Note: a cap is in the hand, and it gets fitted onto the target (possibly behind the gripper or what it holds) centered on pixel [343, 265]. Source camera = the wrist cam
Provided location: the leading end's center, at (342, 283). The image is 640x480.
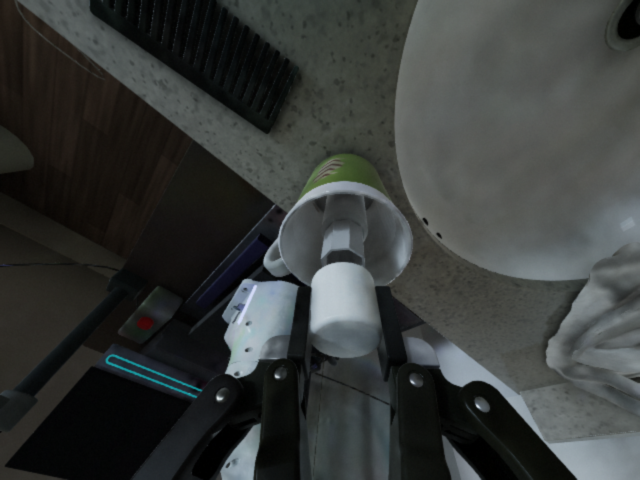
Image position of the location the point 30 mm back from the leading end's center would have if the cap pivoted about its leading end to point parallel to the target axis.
(340, 332)
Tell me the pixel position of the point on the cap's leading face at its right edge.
(372, 283)
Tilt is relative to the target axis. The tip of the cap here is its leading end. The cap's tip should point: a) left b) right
b
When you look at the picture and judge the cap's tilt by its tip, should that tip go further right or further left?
The tip should go further right.
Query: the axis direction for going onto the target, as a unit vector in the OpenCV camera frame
[0.11, -0.60, 0.80]
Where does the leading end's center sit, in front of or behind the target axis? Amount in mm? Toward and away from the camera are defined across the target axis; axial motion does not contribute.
In front, 3 mm
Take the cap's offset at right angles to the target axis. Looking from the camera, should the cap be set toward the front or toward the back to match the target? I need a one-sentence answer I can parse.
It should be set toward the back.
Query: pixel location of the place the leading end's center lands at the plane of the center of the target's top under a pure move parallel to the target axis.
(343, 261)
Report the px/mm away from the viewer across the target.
1.2
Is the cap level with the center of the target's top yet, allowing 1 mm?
No
